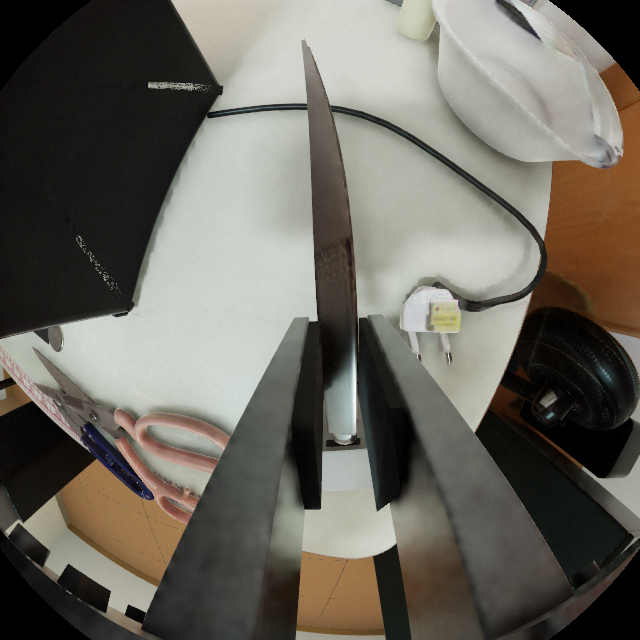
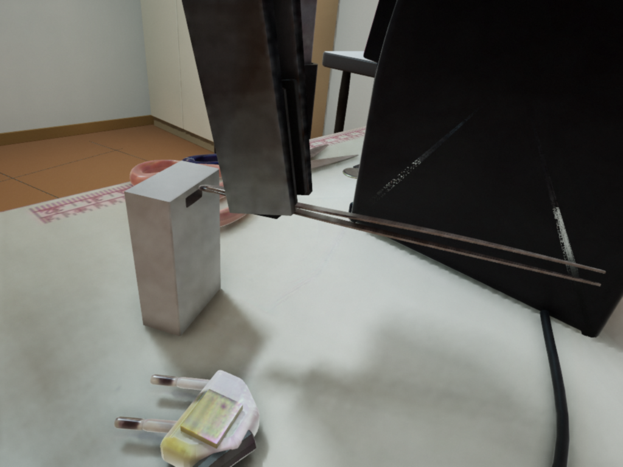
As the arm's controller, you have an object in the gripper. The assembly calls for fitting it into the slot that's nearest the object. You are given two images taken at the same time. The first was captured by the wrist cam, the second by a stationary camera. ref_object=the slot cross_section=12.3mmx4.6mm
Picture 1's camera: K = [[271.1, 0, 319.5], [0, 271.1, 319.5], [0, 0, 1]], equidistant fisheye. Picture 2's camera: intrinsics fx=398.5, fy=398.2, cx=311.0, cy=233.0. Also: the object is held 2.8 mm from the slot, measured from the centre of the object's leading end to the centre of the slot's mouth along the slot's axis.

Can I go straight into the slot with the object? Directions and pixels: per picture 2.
No. Twist the object 19° counterclockwise, as seen from its tail end. Move the object 4.9 mm down in the image and 2.3 mm away from the camera. Then push it straight in.

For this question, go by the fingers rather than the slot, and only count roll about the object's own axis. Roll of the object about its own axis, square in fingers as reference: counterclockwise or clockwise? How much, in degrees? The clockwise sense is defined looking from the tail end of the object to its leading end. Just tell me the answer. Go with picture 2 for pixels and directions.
18° clockwise

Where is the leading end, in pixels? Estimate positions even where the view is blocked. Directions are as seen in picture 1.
(343, 444)

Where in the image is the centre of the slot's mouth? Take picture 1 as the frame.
(343, 442)

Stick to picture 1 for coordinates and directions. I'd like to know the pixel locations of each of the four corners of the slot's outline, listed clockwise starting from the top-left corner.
(325, 439), (360, 437), (362, 444), (325, 447)

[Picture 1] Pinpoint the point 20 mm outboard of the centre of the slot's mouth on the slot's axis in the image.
(341, 390)

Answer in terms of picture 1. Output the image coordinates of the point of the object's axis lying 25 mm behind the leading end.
(339, 372)

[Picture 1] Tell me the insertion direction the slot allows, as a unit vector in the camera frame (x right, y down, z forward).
[0.06, 0.99, 0.13]

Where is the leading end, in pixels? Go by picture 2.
(200, 186)

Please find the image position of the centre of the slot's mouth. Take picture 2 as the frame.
(194, 197)

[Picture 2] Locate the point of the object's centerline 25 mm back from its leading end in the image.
(260, 199)

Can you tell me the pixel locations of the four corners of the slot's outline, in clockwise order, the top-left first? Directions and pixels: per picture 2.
(185, 198), (202, 186), (202, 196), (186, 208)

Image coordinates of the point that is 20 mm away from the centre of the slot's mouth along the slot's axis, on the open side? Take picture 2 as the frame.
(240, 208)

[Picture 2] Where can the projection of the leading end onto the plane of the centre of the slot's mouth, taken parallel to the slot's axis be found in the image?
(194, 184)

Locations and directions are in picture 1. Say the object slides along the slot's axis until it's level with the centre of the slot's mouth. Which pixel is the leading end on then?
(343, 451)

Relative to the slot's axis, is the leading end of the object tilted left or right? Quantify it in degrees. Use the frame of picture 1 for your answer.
1° right

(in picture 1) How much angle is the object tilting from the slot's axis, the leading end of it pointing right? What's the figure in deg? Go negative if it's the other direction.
1
